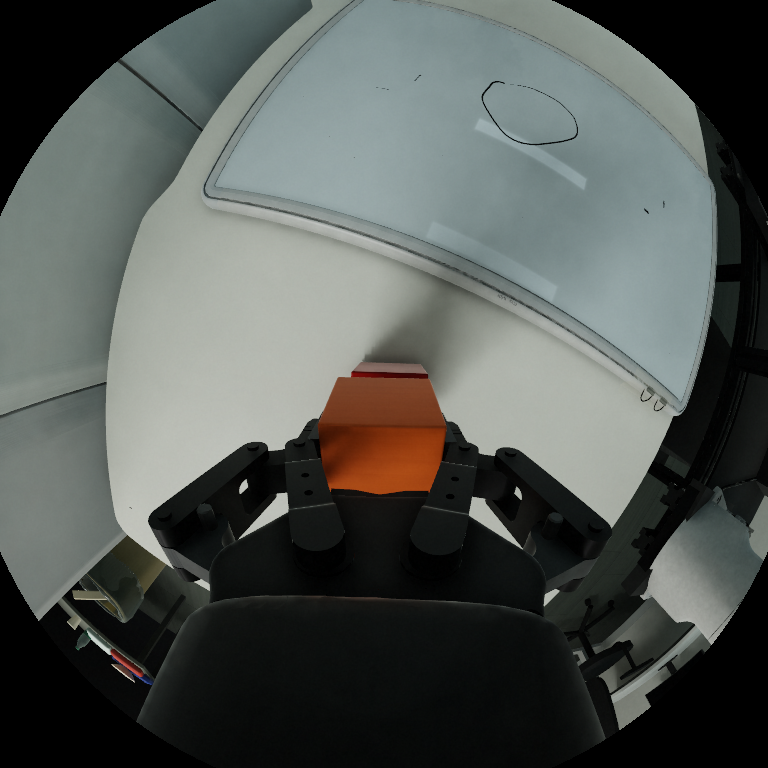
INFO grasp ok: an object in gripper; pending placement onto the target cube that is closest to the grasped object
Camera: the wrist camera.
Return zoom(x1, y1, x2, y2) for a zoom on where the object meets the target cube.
zoom(300, 330, 480, 510)
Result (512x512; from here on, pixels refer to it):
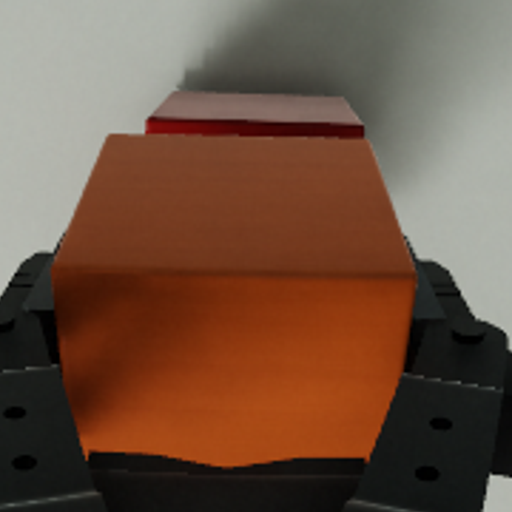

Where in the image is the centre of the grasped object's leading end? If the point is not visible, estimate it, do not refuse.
[236, 250]

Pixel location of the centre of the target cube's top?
[251, 227]

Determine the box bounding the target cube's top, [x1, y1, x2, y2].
[144, 118, 365, 329]

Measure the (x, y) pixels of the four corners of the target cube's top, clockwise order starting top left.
[144, 118], [365, 125], [351, 329], [144, 321]

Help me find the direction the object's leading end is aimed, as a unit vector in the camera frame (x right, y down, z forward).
[0.01, -0.39, 0.92]

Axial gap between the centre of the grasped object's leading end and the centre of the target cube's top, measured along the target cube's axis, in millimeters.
25.8 mm

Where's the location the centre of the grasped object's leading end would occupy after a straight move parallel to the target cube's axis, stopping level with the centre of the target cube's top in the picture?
[240, 215]

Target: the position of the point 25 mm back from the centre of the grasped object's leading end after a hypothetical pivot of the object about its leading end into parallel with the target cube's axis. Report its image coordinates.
[230, 295]

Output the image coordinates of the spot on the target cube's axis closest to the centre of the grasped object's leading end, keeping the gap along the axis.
[249, 264]

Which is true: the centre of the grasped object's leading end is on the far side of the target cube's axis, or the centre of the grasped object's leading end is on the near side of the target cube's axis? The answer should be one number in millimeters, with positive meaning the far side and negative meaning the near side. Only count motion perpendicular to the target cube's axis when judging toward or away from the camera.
-2.8

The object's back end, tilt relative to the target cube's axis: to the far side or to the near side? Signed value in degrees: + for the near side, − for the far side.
-11

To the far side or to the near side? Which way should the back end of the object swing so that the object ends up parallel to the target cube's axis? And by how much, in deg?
11° to the near side

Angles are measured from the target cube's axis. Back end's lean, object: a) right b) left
a

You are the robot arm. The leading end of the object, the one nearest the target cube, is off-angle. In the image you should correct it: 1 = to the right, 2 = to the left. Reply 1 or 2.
1
